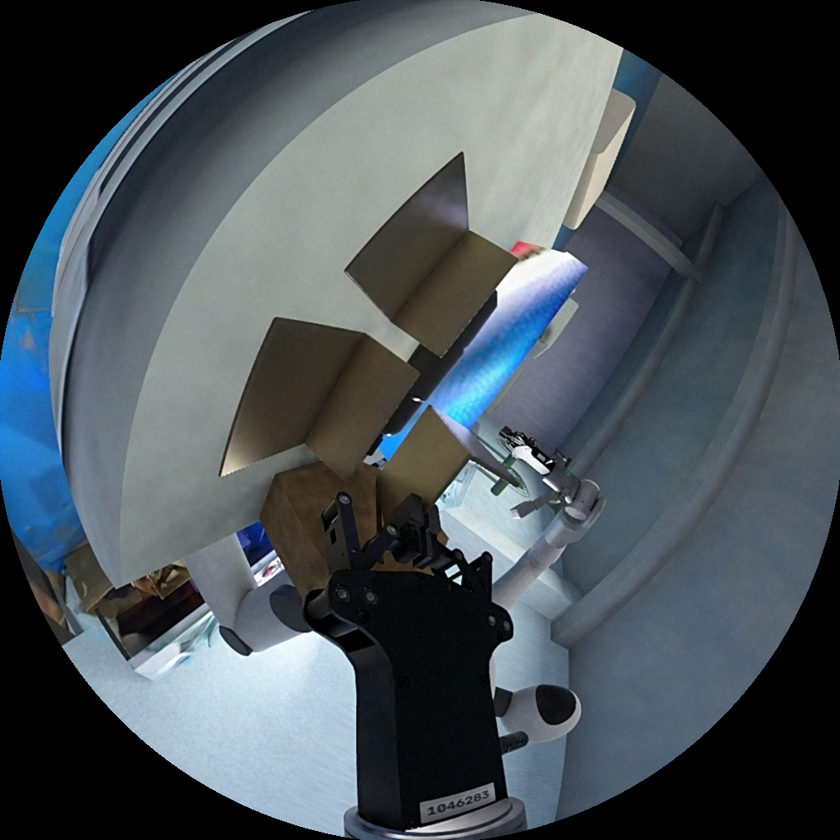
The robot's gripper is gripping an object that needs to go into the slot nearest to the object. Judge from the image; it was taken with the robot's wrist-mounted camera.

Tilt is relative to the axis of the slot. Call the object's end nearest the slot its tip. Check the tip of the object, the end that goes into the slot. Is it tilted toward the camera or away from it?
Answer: Toward the camera
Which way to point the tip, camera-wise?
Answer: Away from the camera.
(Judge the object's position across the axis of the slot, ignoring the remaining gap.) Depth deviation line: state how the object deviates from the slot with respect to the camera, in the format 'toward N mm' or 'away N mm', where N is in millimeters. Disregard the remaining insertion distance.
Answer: toward 6.6 mm
